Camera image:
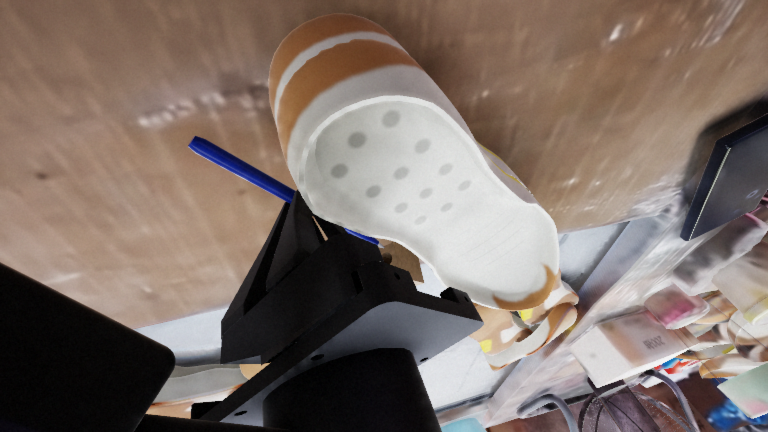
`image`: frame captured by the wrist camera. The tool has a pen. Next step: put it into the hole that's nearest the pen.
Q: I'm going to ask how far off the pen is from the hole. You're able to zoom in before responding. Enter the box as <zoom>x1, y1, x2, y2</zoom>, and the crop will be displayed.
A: <zoom>320, 200, 420, 300</zoom>
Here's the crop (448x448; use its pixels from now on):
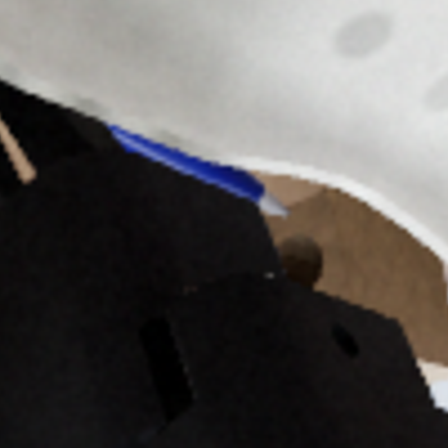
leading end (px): (286, 213)
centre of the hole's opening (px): (296, 265)
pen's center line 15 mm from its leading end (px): (221, 177)
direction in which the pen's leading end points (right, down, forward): [0.67, 0.43, 0.61]
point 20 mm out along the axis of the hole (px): (224, 242)
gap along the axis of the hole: 2 mm
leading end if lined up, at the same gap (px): (288, 262)
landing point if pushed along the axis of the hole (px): (294, 215)
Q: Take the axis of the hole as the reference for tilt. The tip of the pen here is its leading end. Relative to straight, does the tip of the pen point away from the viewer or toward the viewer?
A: toward
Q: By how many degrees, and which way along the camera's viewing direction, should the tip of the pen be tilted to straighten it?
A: 13.9° away from the camera
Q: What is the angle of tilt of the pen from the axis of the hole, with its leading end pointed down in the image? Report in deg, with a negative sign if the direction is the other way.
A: 6.9
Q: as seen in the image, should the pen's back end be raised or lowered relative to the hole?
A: it should be lowered.
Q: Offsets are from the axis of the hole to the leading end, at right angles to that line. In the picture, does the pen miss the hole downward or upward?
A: It misses upward in the picture.
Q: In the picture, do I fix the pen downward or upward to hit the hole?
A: Fix it downward in the picture.
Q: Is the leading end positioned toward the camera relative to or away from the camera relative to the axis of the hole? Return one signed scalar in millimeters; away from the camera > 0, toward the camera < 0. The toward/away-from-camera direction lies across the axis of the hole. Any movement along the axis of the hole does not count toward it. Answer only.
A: 3
